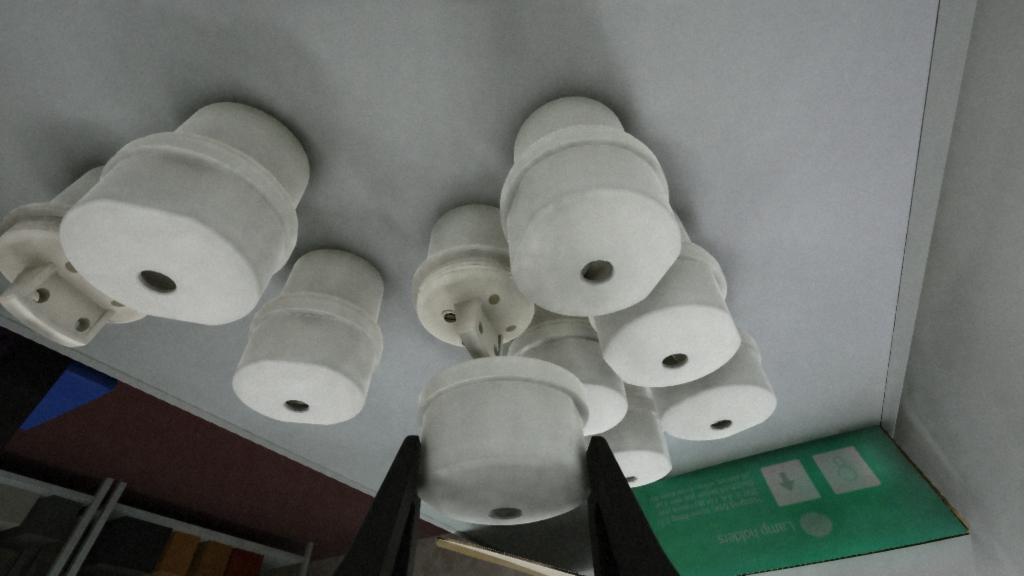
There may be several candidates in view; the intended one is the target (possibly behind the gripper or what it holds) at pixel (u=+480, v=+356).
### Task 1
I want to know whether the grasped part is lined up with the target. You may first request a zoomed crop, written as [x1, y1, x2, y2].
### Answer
[380, 300, 640, 560]
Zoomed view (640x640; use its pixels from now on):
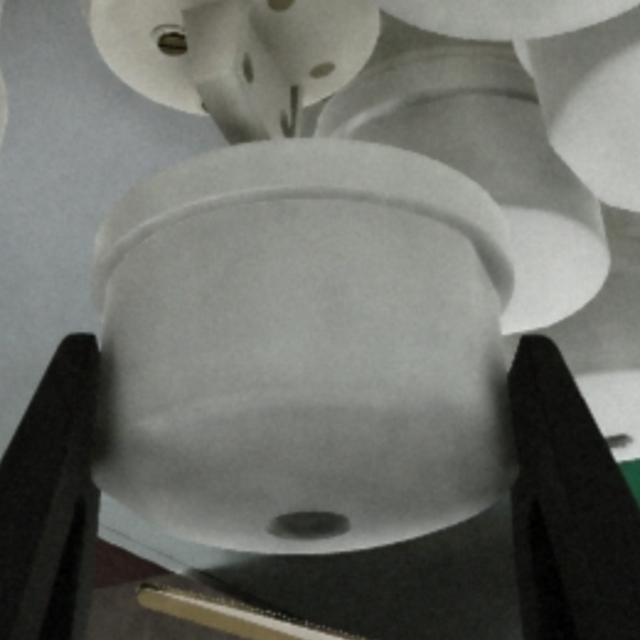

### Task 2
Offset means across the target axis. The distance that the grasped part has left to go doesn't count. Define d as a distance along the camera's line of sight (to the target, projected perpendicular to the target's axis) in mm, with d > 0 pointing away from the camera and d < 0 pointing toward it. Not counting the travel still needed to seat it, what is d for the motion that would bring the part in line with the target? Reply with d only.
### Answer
1.1

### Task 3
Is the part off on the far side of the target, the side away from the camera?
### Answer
No

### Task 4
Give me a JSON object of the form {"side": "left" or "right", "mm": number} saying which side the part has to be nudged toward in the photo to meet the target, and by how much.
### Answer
{"side": "left", "mm": 7.3}

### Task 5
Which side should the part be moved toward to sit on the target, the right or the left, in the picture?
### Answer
left
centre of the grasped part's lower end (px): (303, 255)
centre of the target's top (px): (247, 138)
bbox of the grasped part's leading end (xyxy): [95, 136, 508, 346]
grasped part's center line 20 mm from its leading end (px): (306, 418)
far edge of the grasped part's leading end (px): (299, 346)
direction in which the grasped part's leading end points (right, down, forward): [-0.03, -0.72, 0.69]
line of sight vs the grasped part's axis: 61°
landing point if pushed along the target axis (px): (301, 133)
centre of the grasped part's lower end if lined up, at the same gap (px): (244, 260)
